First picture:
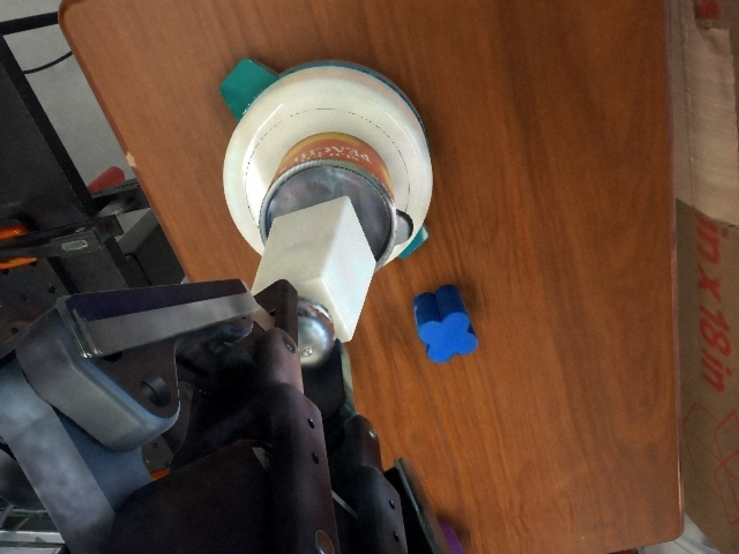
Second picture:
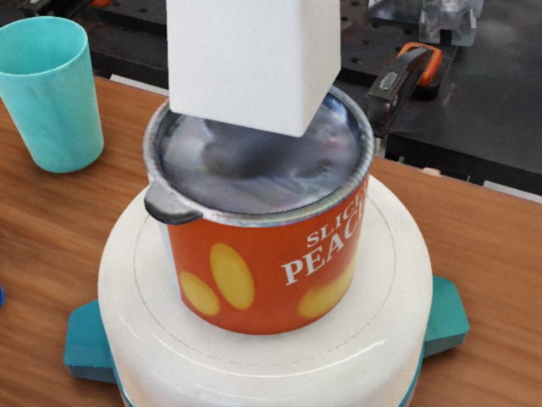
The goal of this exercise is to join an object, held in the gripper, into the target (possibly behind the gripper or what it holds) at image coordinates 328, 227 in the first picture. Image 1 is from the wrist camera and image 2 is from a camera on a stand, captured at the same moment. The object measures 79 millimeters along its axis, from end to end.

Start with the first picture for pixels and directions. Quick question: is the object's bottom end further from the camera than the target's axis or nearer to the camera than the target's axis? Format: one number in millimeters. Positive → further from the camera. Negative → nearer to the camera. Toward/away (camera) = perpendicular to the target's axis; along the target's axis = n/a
-0.1
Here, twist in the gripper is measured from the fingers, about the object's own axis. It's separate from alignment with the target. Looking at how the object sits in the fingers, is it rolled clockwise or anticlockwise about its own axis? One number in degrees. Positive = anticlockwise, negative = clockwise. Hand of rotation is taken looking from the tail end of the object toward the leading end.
-13.7
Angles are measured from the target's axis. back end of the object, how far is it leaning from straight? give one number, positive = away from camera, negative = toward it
+5.2°
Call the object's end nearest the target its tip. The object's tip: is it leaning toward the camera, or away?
toward
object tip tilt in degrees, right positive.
4.4
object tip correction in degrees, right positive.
-4.4
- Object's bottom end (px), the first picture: (326,240)
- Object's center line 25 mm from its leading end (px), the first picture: (317,270)
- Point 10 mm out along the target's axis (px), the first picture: (327,236)
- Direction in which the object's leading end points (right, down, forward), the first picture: [0.07, -0.53, 0.85]
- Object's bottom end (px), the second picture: (259,91)
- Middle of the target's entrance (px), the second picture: (258,135)
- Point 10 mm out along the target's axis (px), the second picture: (257,107)
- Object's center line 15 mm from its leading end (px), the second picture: (257,38)
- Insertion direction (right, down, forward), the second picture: [0.01, 0.67, 0.74]
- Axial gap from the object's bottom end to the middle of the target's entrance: 15.2 mm
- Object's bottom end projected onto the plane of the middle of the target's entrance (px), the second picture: (260,135)
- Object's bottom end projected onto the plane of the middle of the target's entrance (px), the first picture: (327,227)
